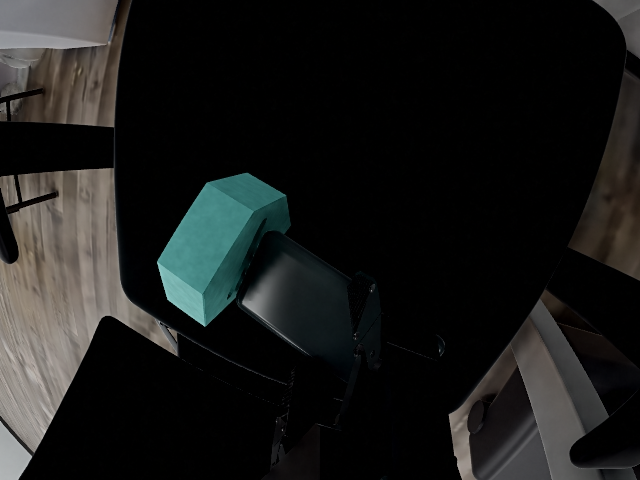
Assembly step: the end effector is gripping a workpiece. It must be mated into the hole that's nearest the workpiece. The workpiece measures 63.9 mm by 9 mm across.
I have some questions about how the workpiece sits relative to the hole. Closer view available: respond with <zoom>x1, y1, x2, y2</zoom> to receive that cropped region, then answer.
<zoom>210, 150, 440, 380</zoom>
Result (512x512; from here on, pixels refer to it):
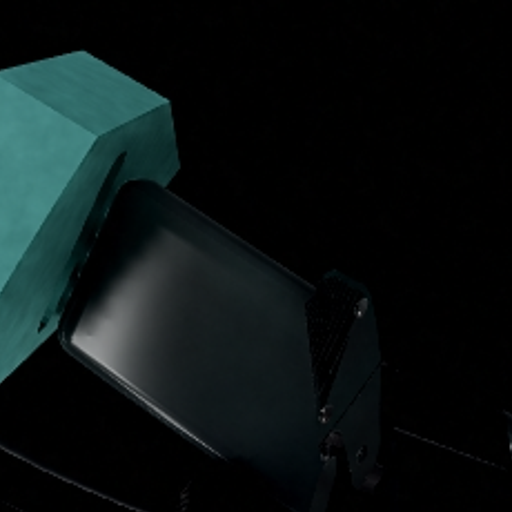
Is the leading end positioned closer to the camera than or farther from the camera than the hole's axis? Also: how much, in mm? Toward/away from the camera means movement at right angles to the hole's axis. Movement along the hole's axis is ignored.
Hard to tell from this view: somewhere between 2.0 mm farther and 15.0 mm farther. A closer look or another angle would help.
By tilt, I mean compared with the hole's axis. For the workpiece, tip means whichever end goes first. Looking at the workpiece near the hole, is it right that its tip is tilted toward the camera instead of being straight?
No
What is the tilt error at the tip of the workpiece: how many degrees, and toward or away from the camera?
7° away from the camera
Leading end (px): (88, 258)
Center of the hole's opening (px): (78, 247)
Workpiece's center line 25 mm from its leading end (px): (156, 306)
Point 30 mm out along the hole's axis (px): (167, 304)
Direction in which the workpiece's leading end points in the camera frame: [-0.82, -0.53, 0.19]
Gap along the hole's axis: 2.5 mm
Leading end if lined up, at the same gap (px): (85, 252)
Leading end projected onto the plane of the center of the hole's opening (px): (81, 253)
